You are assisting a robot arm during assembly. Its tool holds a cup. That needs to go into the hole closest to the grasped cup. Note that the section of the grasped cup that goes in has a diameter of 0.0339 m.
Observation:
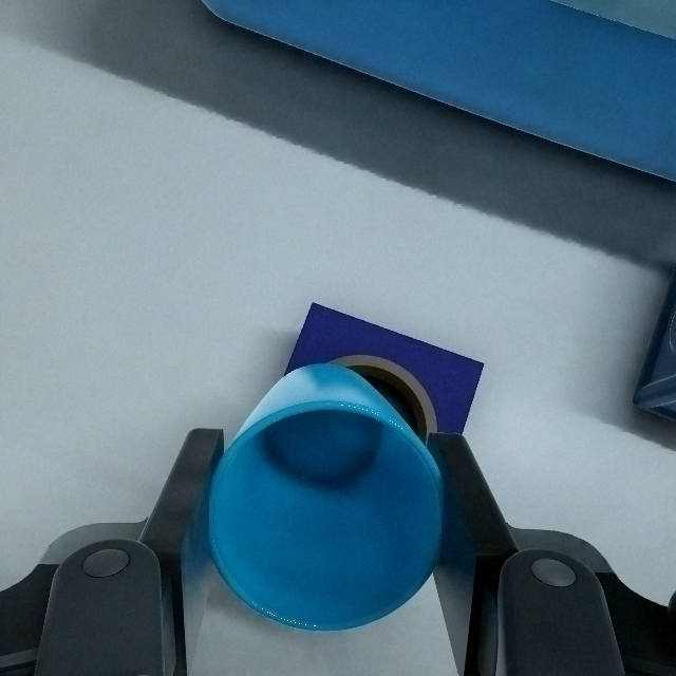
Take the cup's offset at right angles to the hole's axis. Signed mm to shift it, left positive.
-10 mm
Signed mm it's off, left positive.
10 mm
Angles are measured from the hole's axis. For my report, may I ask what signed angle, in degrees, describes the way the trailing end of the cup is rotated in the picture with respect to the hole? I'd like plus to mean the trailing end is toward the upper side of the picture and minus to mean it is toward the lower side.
-23°
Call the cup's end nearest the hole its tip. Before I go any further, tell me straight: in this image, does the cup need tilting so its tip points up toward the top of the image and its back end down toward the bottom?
No
